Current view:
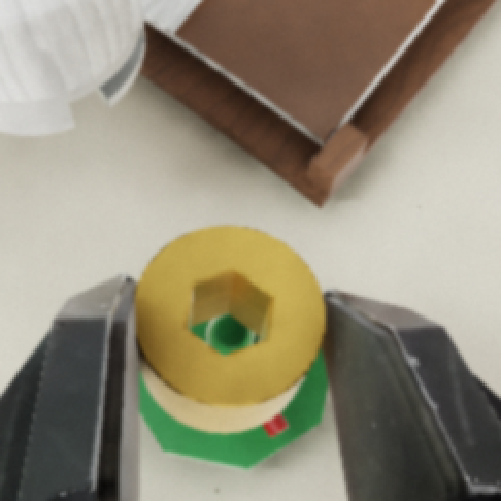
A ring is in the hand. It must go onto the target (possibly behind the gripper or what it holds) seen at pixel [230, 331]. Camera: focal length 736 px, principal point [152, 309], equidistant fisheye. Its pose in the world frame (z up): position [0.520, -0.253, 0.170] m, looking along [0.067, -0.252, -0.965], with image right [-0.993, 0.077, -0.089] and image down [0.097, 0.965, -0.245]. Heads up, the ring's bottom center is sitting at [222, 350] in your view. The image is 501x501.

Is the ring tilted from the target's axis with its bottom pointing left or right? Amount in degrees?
3° left
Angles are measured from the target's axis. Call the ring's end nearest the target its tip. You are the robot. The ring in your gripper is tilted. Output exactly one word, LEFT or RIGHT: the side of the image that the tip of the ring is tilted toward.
LEFT
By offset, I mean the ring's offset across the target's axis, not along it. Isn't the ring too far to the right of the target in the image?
No
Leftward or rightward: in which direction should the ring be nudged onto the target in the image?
Rightward
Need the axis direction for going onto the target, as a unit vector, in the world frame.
[0.00, 0.00, -1.00]
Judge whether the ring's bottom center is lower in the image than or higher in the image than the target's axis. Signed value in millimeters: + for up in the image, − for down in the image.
-7
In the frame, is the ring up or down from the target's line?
It's down from the line in the frame.
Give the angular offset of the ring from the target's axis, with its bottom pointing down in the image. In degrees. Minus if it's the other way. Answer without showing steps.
7
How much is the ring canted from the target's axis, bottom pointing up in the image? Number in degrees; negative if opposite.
-7
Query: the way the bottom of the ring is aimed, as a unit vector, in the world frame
[0.06, 0.11, -0.99]
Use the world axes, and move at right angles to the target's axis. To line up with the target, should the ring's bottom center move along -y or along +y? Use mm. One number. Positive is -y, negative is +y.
7
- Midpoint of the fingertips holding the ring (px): [223, 310]
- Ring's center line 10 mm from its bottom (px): [226, 329]
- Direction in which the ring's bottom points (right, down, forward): [0.03, 0.36, 0.93]
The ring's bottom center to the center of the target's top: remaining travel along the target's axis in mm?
Can't tell exactly when looking along the axis: roughly 13 to 28 mm. A side view would settle it.
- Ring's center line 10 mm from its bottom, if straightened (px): [222, 337]
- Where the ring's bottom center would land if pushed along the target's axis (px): [222, 370]
